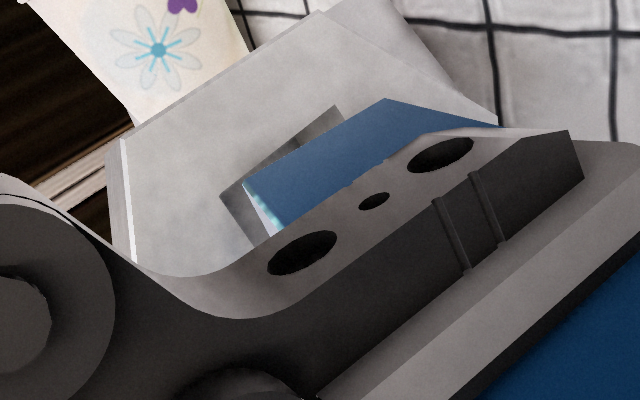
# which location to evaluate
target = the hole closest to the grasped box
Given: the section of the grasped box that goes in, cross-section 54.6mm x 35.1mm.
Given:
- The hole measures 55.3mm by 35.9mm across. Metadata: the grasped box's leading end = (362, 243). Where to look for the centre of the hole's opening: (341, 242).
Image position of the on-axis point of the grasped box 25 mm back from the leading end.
(404, 281)
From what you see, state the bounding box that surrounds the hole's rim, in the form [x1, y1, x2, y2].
[214, 104, 453, 382]
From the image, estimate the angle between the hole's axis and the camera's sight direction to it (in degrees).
24
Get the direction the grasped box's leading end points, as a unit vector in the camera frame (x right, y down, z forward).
[-0.26, -0.23, 0.94]
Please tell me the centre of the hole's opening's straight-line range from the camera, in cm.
16.4 cm
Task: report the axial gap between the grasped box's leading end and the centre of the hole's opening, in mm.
11.0
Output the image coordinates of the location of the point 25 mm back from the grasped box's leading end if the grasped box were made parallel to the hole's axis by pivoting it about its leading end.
(419, 246)
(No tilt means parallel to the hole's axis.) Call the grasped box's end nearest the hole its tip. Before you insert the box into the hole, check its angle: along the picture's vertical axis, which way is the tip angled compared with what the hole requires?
Up
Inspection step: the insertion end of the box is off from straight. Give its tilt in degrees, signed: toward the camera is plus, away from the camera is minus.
-5°
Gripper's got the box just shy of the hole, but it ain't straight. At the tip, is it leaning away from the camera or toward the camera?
Away
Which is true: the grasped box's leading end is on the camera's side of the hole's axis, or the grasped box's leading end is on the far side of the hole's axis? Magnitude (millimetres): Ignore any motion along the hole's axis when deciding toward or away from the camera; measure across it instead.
0.2 mm to the far side
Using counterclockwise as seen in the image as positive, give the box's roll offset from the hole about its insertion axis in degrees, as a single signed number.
-5
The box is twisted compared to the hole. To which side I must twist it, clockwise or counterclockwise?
Counterclockwise
